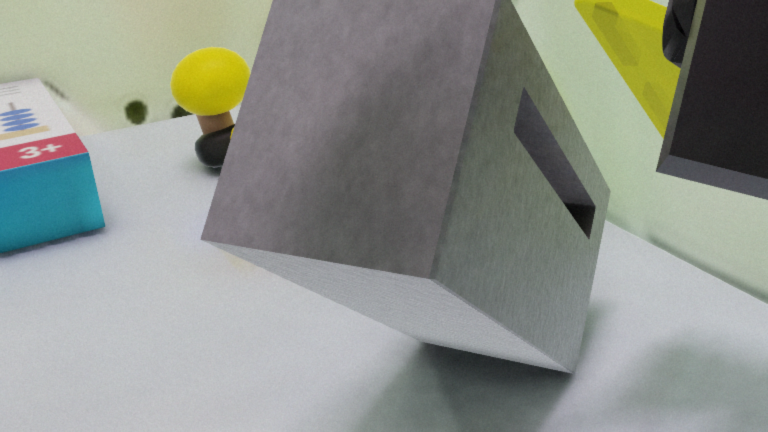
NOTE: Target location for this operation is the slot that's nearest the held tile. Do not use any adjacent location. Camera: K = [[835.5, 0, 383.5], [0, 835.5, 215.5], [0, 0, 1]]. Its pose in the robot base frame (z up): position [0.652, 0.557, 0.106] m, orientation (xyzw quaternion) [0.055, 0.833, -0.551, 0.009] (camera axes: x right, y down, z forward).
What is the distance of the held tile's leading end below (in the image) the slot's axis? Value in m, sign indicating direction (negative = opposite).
-0.0232
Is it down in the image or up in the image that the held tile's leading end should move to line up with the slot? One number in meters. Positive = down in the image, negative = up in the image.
+0.0232
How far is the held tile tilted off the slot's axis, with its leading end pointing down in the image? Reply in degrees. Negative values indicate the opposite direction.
+1
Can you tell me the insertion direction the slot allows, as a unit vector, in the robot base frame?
[0.84, -0.54, 0.00]
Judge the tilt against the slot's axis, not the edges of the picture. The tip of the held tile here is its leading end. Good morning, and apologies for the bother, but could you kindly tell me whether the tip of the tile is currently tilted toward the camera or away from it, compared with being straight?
Away
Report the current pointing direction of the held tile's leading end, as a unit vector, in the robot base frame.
[0.75, -0.65, -0.06]
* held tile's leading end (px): (630, 76)
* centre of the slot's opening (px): (561, 175)
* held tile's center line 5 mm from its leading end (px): (653, 77)
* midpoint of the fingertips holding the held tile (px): (759, 117)
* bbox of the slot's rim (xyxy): [513, 85, 595, 240]
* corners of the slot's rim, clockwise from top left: (523, 85), (595, 206), (589, 240), (513, 131)
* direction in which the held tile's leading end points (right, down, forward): [-0.80, -0.12, 0.59]
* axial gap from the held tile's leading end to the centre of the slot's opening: 0.0131 m
